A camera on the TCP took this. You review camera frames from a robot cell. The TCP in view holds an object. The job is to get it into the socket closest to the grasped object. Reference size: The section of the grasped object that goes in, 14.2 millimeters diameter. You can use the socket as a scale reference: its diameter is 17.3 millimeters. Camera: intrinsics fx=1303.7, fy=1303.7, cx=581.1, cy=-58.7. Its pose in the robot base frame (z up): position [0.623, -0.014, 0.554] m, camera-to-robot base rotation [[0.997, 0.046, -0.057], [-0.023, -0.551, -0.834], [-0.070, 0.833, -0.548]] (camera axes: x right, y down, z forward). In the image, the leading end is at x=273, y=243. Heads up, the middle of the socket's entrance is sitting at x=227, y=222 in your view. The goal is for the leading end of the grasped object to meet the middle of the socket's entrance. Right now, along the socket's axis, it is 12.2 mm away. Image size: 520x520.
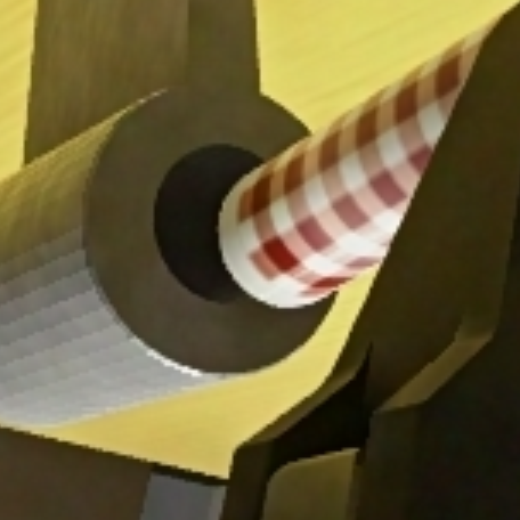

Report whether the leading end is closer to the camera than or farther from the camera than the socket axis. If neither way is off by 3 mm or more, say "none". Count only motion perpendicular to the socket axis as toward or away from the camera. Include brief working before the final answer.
Leading end at x=273, y=243, socket at x=227, y=222
Gap along the axis ≈ 12.2 mm
Pushed straight in, it lands at x=210, y=267
Its miss has a component of 31.2 px closer to the camera
Scale that way ≈ 8.32 px/mm
Offset = 31.2 / 8.32 = 3.8 mm
So: Closer

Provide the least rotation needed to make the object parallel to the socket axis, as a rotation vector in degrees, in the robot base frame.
[4, -4, -3]

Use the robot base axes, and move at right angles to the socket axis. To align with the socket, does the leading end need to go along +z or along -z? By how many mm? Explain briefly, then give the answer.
Move down in the image ≈ -3.8 mm, along [0.41, -0.42, 0.81]
Move farther from the camera ≈ 3.8 mm, along [0.56, -0.58, -0.59]
z: -3.8 × 0.81 + 3.8 × -0.59 = -5.3 mm
So: 5.3 mm -z

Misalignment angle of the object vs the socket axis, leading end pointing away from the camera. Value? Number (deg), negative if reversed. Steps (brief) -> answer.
If it were straight, the object would be seen about 34° from end-on
It's seen about 36° from end-on
Its back end leans 36 - 34 = 2° farther from the camera, so its leading end points closer to the camera
So: -2

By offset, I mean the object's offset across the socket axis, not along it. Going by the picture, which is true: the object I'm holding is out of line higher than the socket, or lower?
lower

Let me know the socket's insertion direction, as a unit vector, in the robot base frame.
[-0.71, -0.70, 0.00]

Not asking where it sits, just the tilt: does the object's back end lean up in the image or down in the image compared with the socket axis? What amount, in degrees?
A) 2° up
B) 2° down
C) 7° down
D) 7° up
D
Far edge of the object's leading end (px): x=325, y=221
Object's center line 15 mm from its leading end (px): x=357, y=191
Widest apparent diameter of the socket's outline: 161 px
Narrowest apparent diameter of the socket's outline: 140 px
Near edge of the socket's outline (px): x=158, y=248
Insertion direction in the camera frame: [-0.70, 0.35, 0.62]
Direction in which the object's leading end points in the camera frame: [-0.66, 0.46, 0.59]
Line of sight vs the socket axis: 33°
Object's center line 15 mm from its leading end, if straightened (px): x=361, y=209
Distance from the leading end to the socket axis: 5.3 mm
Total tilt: 7°
